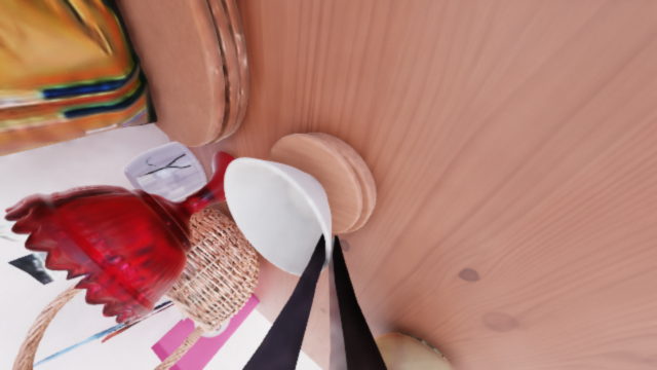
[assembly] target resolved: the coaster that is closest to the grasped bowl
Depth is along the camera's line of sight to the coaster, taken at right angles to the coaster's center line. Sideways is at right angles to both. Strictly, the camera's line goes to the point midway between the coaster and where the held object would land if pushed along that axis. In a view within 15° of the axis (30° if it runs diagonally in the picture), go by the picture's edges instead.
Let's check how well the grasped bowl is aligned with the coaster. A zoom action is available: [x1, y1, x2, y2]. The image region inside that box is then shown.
[260, 120, 420, 280]
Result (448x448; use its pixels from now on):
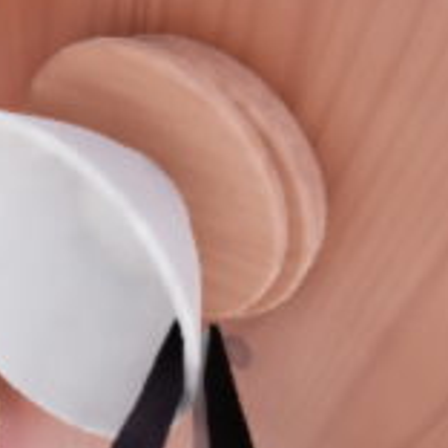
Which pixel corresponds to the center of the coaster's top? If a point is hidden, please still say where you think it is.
[135, 197]
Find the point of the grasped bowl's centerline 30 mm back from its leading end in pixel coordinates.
[54, 270]
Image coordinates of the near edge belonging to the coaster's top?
[226, 116]
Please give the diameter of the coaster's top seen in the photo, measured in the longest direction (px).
317 px
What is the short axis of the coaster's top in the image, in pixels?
202 px
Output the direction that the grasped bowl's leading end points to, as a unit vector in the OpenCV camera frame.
[0.51, -0.44, 0.74]
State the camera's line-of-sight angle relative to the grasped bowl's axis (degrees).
49°
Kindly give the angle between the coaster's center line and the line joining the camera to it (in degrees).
52°
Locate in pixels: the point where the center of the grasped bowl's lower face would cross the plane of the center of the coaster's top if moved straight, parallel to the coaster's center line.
[136, 203]
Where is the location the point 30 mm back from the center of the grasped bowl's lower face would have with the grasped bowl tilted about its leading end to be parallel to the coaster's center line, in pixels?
[53, 276]
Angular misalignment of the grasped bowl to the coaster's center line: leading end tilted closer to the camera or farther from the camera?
farther
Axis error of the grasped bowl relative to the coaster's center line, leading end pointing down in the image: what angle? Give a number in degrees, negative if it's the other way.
2
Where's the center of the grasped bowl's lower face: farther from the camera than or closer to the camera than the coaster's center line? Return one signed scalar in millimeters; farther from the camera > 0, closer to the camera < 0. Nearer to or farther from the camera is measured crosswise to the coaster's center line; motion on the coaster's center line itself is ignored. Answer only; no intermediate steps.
2
